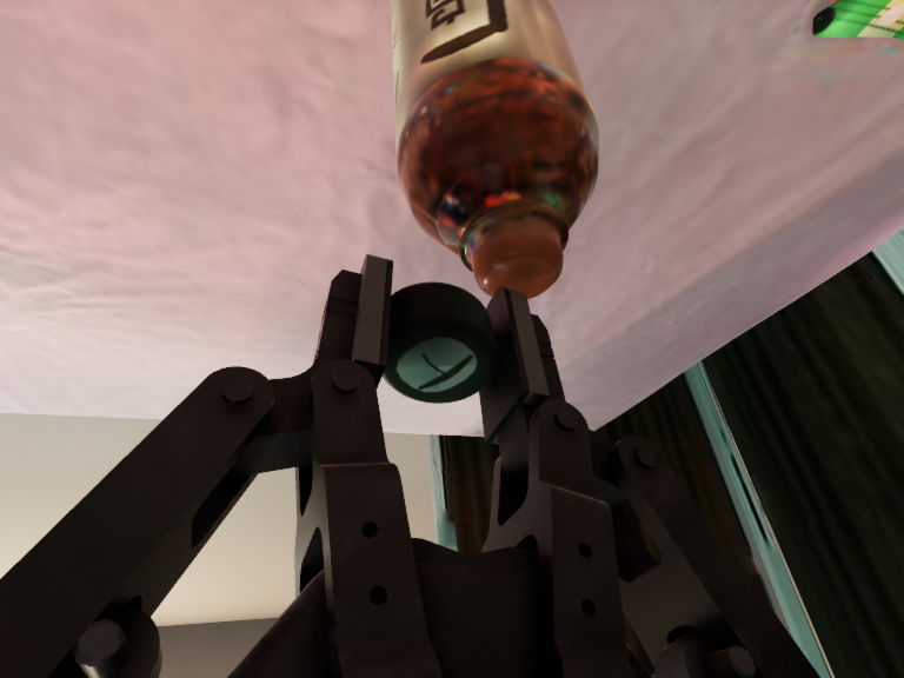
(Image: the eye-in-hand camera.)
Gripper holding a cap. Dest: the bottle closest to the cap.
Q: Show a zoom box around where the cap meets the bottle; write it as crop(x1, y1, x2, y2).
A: crop(230, 80, 610, 460)
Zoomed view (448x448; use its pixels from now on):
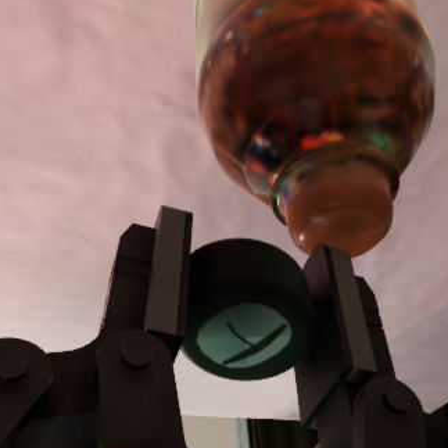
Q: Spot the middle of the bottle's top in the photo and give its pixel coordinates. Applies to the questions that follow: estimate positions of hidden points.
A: (344, 238)
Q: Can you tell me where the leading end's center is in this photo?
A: (240, 287)
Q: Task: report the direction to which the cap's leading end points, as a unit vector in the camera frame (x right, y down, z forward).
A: [-0.06, -0.68, 0.73]
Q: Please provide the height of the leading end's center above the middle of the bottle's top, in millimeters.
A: 12 mm
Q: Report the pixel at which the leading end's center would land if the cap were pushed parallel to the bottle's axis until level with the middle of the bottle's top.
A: (236, 245)
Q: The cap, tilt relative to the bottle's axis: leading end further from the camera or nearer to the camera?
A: Further
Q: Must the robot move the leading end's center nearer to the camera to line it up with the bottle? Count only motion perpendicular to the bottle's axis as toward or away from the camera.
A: No
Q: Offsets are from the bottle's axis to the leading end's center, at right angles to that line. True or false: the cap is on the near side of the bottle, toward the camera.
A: True
